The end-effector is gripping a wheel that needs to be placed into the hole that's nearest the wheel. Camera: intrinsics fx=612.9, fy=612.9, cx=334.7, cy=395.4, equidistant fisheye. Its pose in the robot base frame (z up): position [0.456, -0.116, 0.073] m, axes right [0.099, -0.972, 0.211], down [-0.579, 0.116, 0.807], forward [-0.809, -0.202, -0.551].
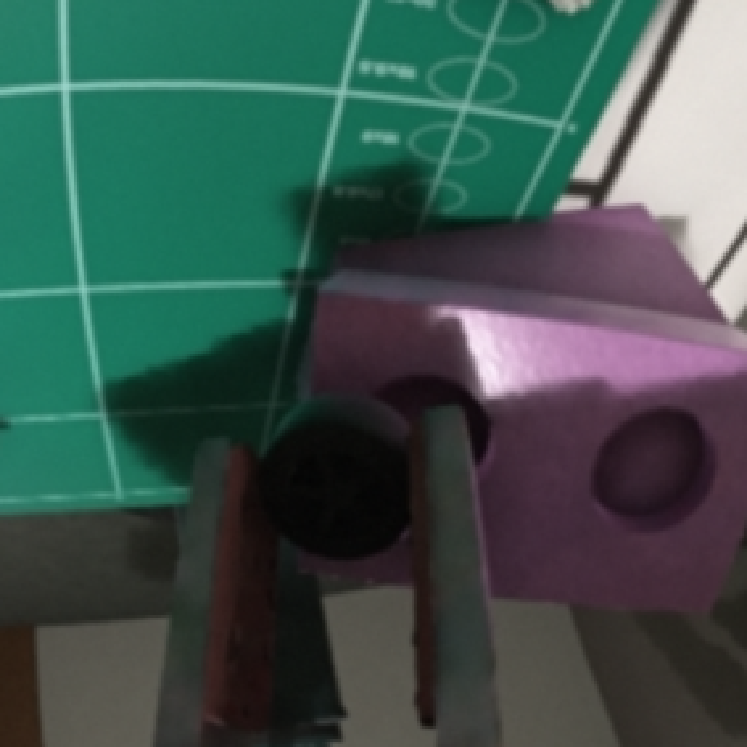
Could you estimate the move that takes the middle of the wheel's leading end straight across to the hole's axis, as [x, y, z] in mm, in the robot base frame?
[0.0, -10.4, 5.3]

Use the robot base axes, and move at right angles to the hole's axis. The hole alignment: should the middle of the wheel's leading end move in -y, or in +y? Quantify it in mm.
10 mm -y

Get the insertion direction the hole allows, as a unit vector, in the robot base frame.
[-0.56, -0.38, -0.74]

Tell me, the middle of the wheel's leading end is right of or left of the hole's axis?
Left

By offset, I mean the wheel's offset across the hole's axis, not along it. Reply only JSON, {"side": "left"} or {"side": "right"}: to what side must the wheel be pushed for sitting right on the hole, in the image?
{"side": "right"}

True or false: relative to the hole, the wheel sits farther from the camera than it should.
False

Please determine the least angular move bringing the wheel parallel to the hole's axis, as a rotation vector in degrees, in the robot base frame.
[0, 3, -2]

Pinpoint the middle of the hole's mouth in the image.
(421, 444)

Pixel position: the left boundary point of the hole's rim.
(349, 430)

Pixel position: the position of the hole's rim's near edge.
(436, 375)

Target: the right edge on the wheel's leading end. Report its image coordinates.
(423, 476)

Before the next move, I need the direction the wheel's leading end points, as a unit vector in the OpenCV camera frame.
[0.18, -0.37, 0.91]

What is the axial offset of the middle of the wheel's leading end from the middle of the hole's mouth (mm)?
15

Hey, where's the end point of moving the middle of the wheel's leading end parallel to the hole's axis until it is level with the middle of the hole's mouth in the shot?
(359, 427)

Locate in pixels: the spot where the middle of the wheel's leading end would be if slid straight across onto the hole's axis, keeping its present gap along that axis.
(418, 480)

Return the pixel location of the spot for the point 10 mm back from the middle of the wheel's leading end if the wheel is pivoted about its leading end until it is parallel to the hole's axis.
(338, 489)
